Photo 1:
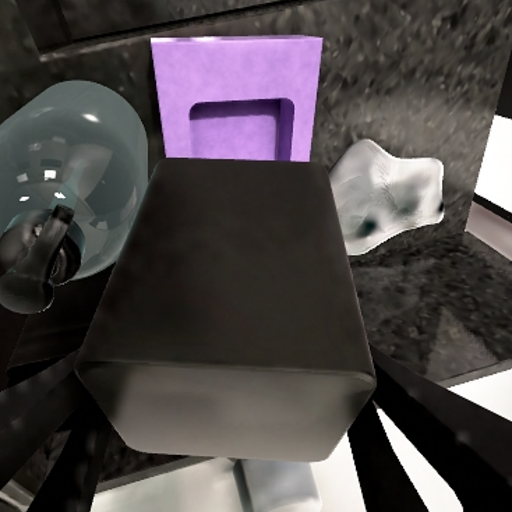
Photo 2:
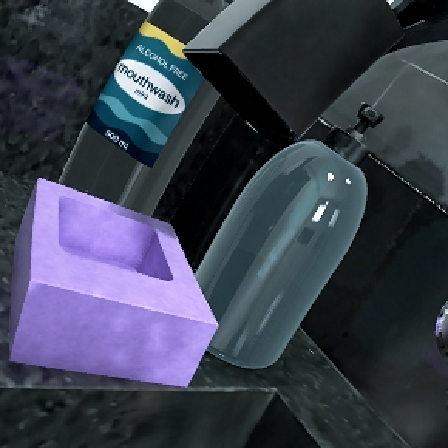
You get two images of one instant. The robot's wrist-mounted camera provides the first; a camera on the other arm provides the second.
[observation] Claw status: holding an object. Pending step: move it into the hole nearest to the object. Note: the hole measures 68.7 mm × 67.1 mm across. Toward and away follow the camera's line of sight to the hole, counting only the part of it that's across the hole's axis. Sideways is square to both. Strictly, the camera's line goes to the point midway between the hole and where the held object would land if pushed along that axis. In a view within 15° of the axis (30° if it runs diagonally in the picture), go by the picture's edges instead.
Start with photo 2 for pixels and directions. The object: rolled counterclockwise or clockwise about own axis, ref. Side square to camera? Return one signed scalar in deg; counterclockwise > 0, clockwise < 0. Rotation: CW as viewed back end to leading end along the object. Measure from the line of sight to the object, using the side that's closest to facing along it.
21
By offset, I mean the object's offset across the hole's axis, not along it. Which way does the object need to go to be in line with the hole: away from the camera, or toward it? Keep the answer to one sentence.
It needs to go toward the camera.
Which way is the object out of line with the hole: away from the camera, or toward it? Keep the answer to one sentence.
It is out of line away from the camera.
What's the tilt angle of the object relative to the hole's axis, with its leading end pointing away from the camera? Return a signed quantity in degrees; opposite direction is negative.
-15
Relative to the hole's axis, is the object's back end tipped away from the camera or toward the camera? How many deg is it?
Away, 15°
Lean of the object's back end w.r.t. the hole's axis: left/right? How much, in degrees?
Right, 10°
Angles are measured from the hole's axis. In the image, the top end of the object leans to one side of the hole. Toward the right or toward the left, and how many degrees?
Toward the right, 10°
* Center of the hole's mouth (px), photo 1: [243, 153]
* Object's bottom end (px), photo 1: [240, 226]
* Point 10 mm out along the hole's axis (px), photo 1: [246, 158]
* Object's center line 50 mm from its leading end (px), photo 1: [233, 319]
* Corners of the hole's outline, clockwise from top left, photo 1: [187, 102], [295, 97], [287, 194], [196, 203]
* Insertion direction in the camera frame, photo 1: [-0.20, -0.57, 0.79]
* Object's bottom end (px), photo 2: [236, 93]
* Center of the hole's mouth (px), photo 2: [112, 236]
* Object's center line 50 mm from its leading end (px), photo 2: [302, 29]
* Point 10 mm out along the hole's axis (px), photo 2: [120, 220]
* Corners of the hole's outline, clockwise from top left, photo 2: [58, 194], [154, 227], [176, 283], [58, 250]
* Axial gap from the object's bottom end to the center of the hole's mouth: 97 mm
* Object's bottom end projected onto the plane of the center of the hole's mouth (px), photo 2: [146, 247]
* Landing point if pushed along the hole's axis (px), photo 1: [210, 155]
